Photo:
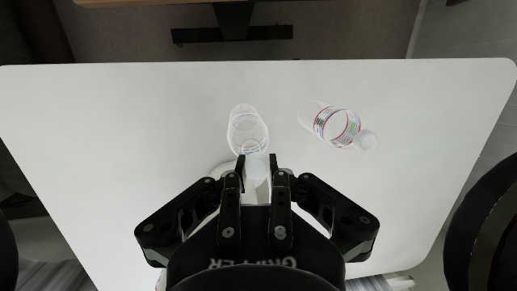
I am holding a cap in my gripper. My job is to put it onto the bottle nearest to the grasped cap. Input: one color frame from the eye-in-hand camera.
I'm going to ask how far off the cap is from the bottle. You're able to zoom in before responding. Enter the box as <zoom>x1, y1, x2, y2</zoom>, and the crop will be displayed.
<zoom>210, 100, 310, 200</zoom>
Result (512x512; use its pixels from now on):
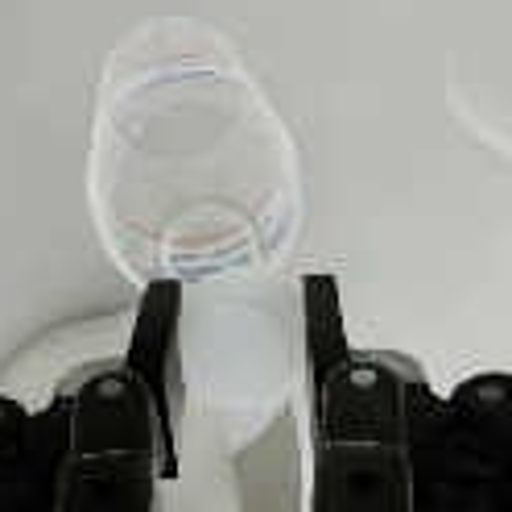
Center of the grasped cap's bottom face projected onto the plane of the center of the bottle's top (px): [228, 272]
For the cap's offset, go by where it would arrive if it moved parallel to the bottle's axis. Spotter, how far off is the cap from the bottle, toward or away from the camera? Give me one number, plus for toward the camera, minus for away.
-2.9 mm
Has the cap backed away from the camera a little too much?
Yes
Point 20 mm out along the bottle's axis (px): [220, 303]
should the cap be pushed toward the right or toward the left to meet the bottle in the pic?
toward the left
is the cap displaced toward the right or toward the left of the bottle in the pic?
toward the right
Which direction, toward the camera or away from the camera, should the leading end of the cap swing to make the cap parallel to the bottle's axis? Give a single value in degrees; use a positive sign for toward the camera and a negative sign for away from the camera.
-1.5
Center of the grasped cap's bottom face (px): [242, 325]
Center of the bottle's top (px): [212, 265]
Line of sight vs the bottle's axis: 24.6°
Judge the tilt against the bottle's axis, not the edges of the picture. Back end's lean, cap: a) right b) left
b
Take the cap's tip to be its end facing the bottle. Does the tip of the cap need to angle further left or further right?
Further left
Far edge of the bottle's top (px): [222, 306]
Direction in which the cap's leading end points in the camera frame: [0.00, -0.42, 0.91]
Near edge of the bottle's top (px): [201, 222]
